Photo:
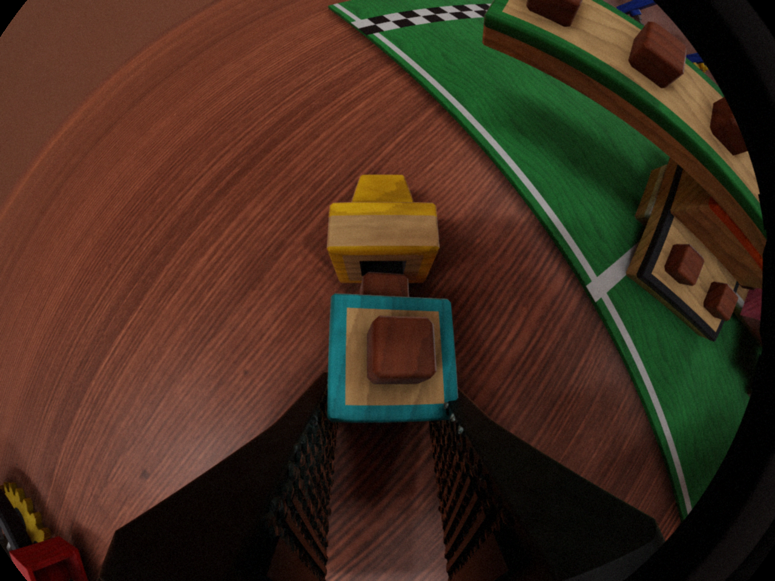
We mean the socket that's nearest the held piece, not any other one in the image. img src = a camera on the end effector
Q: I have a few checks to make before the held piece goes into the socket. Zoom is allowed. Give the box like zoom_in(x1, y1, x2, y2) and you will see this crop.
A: zoom_in(250, 170, 500, 420)
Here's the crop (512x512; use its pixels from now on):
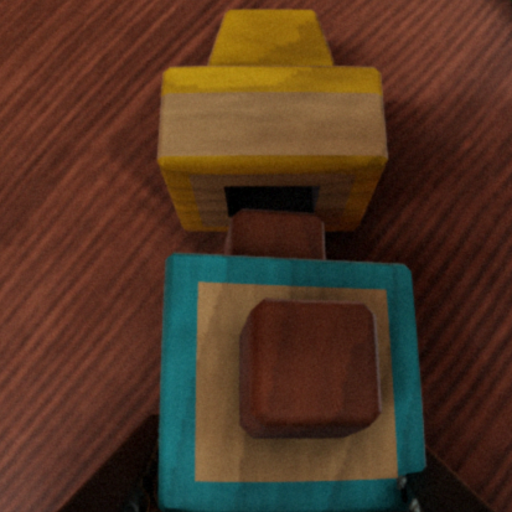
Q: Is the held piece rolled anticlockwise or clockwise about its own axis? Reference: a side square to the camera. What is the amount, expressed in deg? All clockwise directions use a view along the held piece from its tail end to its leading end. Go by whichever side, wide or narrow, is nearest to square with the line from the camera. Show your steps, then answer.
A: Across its leading end, its midline runs from [227, 223] to [315, 228]
Square to the camera, that would run from [227, 226] to [316, 225]
So it's rolled about 10° clockwise
Answer: 10 degrees clockwise
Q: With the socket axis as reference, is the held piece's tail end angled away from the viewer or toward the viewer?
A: Toward
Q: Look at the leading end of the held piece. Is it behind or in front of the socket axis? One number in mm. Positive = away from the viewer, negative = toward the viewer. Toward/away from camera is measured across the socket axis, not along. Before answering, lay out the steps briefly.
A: Leading end at [272, 225], socket at [271, 202]
Gap along the axis ≈ 4.0 mm
Pushed straight in, it lands at [271, 201]
Its miss has a component of 1.7 px toward the viewer
Scale that way ≈ 2.22 px/mm
Offset = 1.7 / 2.22 = 0.8 mm
Answer: -0.8
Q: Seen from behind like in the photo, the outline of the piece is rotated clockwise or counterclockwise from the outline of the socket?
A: clockwise
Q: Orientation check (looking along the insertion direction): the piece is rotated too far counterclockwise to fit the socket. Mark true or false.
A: False
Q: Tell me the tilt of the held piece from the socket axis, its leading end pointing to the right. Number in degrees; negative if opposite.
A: 0
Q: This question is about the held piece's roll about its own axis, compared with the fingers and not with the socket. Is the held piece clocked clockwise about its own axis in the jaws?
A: Yes
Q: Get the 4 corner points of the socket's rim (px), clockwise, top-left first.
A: [223, 186], [320, 186], [313, 217], [228, 217]
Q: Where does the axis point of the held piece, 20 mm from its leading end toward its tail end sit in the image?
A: [274, 354]
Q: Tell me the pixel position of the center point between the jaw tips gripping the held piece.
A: [269, 446]
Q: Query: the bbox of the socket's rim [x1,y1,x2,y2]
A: [223, 186, 320, 217]
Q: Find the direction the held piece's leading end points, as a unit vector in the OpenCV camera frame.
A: [-0.02, -0.92, 0.39]
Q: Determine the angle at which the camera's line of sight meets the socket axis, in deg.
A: 70
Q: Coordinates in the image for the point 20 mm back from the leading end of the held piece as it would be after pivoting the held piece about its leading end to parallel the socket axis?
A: [273, 357]
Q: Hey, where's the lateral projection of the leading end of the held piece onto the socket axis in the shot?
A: [271, 227]
